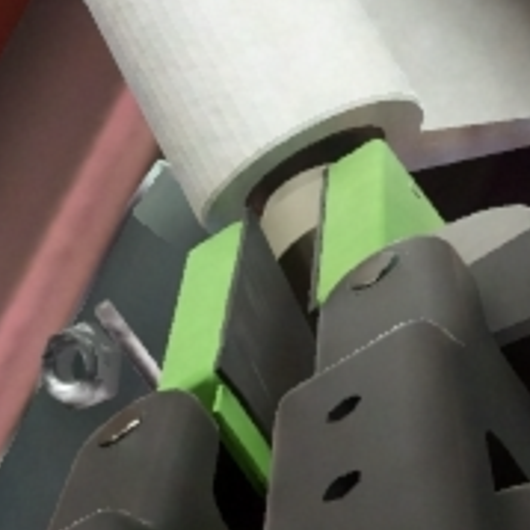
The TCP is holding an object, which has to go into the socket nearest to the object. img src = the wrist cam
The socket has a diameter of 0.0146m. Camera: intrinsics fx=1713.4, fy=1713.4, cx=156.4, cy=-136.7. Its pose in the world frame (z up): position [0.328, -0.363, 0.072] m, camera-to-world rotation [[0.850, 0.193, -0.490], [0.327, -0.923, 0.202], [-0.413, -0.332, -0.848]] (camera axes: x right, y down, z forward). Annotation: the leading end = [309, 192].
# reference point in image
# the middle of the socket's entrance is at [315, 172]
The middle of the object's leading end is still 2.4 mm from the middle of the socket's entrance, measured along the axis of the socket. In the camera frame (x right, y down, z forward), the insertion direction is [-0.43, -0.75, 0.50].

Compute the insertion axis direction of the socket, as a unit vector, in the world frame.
[-0.76, 0.65, 0.00]
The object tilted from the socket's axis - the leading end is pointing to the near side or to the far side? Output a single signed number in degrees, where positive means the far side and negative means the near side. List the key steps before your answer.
If it were straight, the object would be seen about 72° from end-on
It's seen about 66° from end-on
Its tail end leans 72 - 66 = 6° to the near side, so its leading end points to the far side
Final answer: 6
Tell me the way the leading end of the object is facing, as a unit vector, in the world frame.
[-0.74, 0.66, -0.11]
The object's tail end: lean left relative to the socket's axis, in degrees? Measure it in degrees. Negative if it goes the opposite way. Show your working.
Leading end at [309, 192]
10 mm back along its center line: [351, 274]
If it were straight, that would be at [356, 275]
The difference has a component of 4.2 px left
At about 9.91 px/mm, that's 4.2 / 9.91 = 0.4 mm
Its tail end leans asin(0.4 / 10) = 2° that way, so its leading end points right
Final answer: 2
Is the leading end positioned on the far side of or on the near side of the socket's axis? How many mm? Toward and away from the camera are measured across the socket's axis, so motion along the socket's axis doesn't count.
2.4 mm to the near side
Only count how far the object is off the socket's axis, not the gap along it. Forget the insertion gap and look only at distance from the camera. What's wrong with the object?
Too close to the camera.
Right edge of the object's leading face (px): [364, 164]
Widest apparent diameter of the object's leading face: 121 px
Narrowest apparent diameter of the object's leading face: 51 px
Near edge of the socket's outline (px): [304, 151]
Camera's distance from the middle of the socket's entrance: 18.5 cm
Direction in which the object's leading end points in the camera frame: [-0.36, -0.72, 0.59]
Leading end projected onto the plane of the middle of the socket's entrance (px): [299, 172]
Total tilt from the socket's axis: 6°
